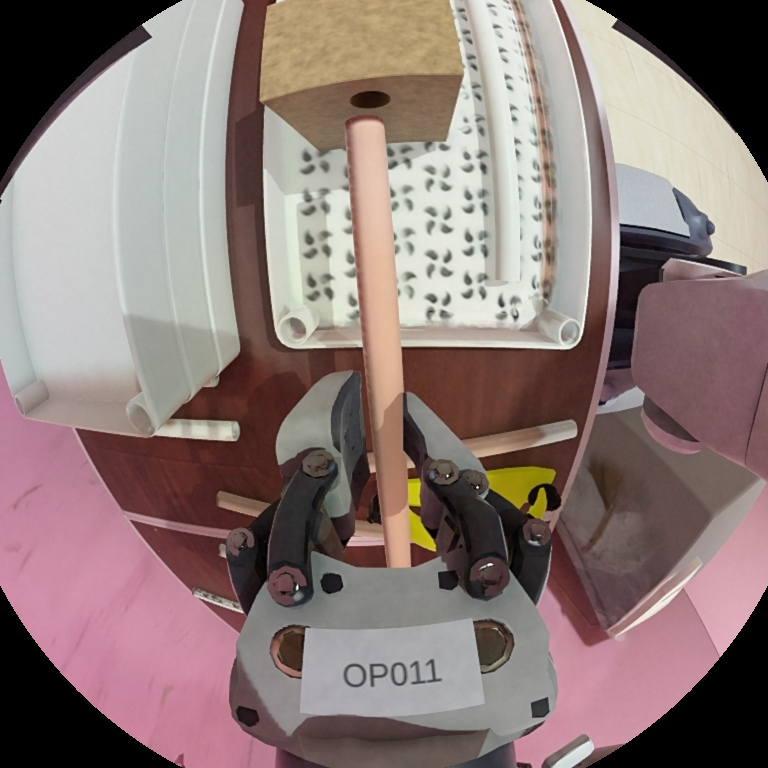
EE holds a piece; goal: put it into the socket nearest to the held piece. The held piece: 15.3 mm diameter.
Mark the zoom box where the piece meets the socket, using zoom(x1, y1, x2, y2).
zoom(270, 80, 470, 280)
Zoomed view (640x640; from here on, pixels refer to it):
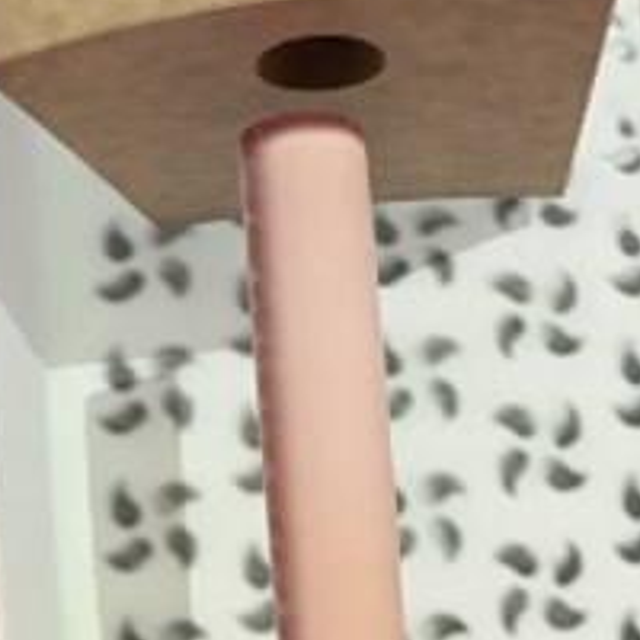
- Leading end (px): [301, 139]
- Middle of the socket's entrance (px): [320, 64]
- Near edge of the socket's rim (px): [319, 34]
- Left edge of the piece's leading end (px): [238, 145]
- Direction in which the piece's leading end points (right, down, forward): [-0.07, -0.93, -0.36]
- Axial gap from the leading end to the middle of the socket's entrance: 0.0116 m
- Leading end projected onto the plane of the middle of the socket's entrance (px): [296, 67]
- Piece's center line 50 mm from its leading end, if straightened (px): [323, 506]
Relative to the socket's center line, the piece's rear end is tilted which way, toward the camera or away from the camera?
Toward
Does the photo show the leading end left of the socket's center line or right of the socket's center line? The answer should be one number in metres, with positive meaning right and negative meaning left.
-0.0029
